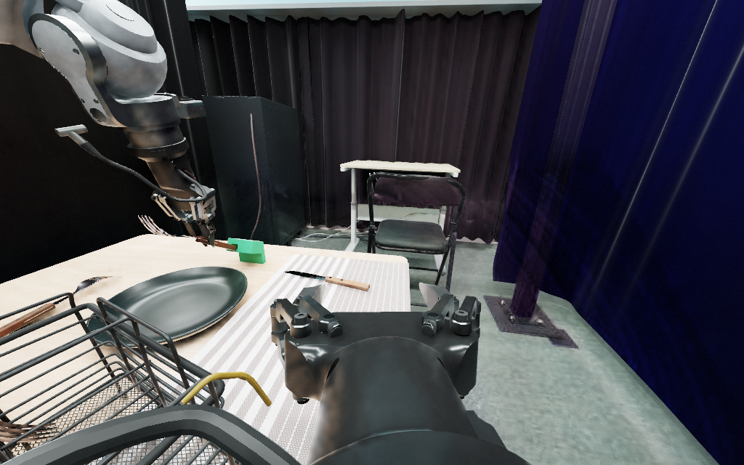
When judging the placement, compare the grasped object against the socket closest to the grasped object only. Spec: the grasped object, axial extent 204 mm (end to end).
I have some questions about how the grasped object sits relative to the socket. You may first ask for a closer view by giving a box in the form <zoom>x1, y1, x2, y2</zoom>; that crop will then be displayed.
<zoom>170, 180, 270, 280</zoom>
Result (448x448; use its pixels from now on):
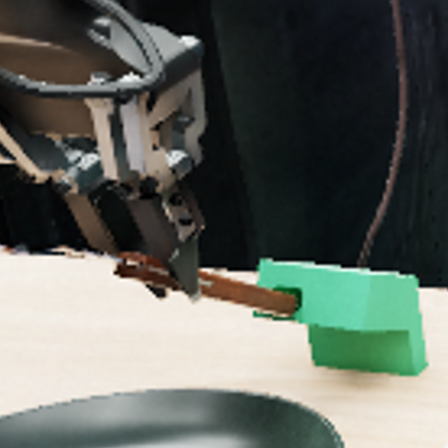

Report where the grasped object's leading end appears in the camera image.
[280, 304]

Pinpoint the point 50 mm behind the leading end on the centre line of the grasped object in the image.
[211, 286]

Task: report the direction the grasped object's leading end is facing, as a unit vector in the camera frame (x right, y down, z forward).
[0.07, 0.22, 0.97]

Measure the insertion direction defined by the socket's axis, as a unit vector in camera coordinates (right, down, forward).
[0.10, 0.07, 0.99]

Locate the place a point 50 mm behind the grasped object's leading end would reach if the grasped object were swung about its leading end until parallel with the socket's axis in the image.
[205, 303]

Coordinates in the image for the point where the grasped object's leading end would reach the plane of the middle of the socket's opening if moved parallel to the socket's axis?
[284, 304]

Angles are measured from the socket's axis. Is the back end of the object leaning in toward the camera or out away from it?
toward

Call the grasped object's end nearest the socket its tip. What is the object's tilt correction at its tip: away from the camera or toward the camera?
The tip needs 2° toward the camera.

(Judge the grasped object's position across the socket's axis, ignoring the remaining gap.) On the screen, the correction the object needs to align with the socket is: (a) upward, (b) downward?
(a) upward

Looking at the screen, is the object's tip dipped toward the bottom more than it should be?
Yes
